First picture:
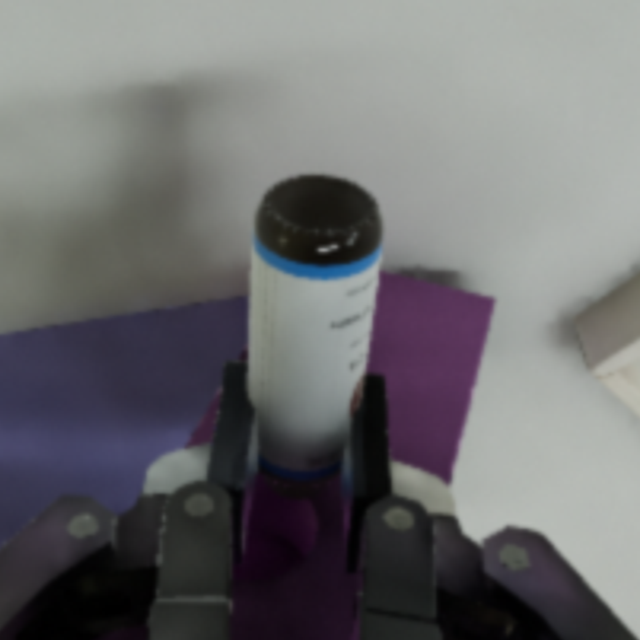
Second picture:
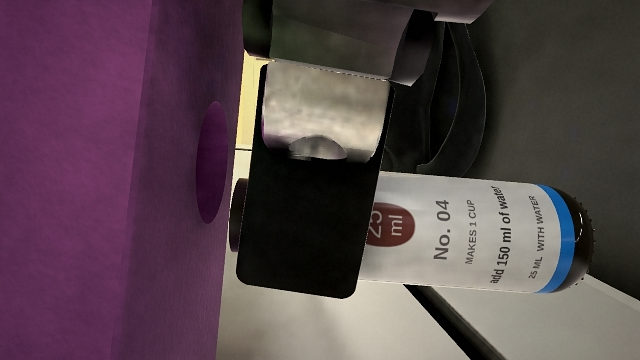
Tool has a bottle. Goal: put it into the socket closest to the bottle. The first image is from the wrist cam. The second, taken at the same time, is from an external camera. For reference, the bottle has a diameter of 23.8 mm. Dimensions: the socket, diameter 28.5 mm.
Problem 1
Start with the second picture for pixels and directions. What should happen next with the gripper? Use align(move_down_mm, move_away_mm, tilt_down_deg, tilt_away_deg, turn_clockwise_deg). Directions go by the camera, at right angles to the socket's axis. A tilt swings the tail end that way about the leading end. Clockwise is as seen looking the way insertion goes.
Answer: align(-11.2, 6.6, 0, 1, 0)
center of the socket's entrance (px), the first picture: [253, 523]
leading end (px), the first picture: [297, 470]
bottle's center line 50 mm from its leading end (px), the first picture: [312, 297]
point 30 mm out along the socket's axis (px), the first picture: [255, 429]
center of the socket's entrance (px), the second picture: [214, 163]
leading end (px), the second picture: [237, 214]
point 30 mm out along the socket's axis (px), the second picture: [341, 173]
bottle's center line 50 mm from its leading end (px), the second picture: [464, 232]
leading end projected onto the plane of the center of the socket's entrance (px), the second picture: [202, 212]
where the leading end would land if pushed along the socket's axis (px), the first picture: [296, 492]

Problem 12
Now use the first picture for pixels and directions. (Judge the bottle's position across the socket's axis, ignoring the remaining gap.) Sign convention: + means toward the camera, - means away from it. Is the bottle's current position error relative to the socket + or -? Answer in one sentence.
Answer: The error is -.
